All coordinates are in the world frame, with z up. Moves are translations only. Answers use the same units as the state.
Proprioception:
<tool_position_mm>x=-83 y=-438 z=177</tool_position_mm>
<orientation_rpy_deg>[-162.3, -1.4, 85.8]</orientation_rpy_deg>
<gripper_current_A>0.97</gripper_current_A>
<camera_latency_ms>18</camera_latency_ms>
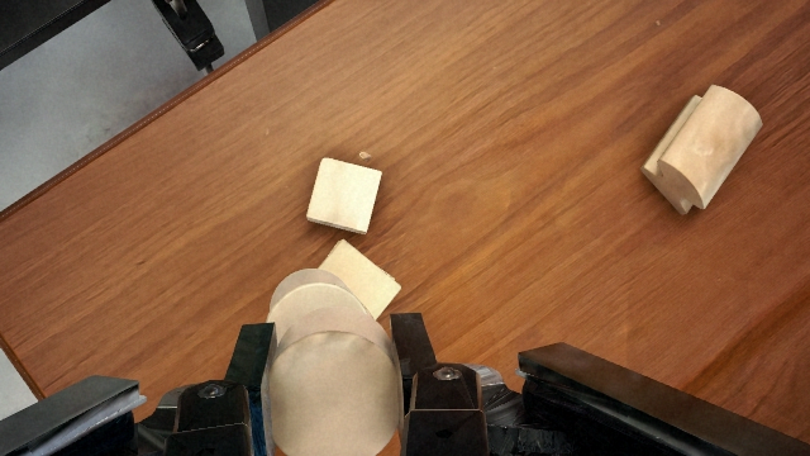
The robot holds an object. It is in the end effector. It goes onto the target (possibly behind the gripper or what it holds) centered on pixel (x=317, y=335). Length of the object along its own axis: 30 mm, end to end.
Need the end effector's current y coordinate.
-438
